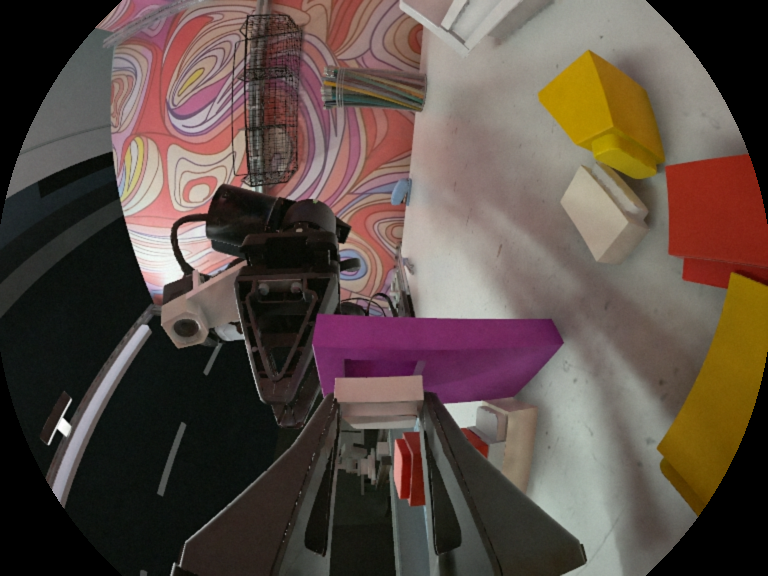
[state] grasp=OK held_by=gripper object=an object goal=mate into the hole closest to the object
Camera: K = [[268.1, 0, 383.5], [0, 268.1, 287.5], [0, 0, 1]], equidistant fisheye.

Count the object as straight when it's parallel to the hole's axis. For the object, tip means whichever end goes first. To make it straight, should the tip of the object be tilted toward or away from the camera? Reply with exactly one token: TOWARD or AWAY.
AWAY
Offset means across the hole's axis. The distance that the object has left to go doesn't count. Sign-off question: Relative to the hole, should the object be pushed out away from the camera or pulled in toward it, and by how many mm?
Out away from the camera, 2.9 mm
